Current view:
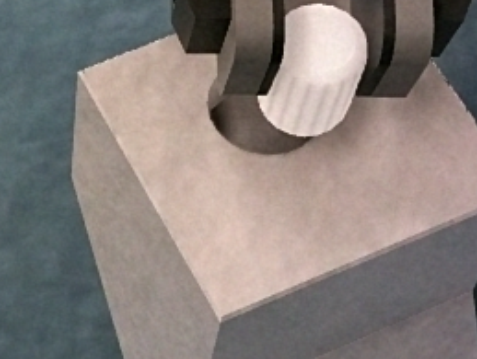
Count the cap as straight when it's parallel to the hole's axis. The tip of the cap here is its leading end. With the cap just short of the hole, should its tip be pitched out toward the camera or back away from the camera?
Out toward the camera
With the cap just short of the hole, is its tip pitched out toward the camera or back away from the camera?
Back away from the camera
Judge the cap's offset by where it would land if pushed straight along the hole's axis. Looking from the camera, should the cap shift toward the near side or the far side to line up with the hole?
Far side
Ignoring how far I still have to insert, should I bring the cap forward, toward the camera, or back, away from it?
I should bring it back.
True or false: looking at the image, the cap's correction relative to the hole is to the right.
False
